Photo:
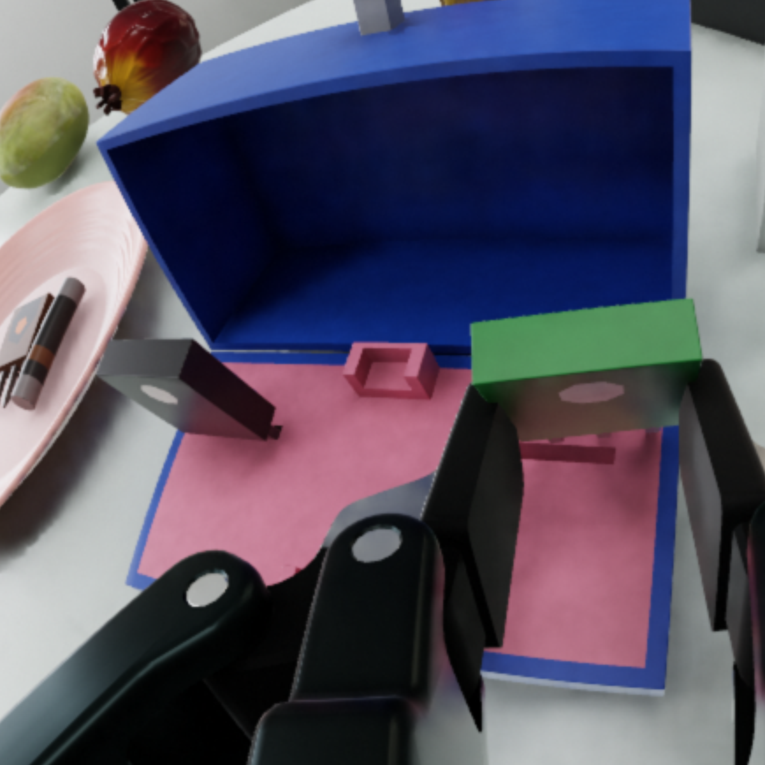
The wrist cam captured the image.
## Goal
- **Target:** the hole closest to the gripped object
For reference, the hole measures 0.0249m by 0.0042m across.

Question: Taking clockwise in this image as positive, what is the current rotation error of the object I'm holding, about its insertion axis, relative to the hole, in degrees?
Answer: -10.3°
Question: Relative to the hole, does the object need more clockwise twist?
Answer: Yes.
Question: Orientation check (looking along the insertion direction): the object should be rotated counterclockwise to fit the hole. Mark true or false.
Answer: False
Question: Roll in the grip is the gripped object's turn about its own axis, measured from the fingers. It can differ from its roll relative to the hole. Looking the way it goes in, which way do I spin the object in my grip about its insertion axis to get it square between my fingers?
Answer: Clockwise
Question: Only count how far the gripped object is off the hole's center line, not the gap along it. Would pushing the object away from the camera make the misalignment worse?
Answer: Yes
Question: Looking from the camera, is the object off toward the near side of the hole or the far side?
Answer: Far side
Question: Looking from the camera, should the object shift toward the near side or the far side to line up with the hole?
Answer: Near side
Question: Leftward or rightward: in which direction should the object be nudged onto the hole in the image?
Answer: Leftward
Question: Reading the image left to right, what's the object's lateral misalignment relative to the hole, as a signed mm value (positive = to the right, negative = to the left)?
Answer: +11 mm
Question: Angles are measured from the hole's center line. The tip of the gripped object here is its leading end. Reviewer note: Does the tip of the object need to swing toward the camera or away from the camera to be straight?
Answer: The tip needs to swing 14.5° toward the camera.
